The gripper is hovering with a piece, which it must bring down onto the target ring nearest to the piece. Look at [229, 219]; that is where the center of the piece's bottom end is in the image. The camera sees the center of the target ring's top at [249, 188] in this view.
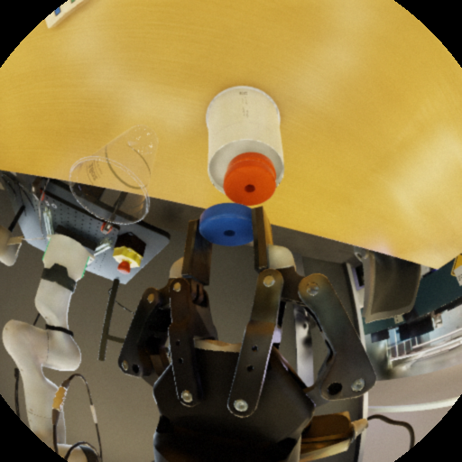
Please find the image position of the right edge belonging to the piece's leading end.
[259, 219]
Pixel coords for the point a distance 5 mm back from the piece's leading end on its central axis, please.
[229, 226]
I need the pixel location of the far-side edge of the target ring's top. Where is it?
[249, 206]
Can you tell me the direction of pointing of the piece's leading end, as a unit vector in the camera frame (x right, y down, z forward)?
[0.02, -0.86, 0.51]
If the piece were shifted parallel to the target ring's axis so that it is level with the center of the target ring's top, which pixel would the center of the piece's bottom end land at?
[230, 192]
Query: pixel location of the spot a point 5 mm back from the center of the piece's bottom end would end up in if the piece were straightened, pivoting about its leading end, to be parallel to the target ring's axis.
[229, 226]
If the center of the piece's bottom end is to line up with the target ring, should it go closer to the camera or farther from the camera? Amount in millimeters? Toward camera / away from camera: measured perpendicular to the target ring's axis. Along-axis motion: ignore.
3.4 mm closer
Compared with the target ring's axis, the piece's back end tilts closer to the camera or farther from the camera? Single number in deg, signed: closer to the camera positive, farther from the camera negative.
-5
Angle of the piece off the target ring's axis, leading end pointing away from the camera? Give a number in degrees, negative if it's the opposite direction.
-5
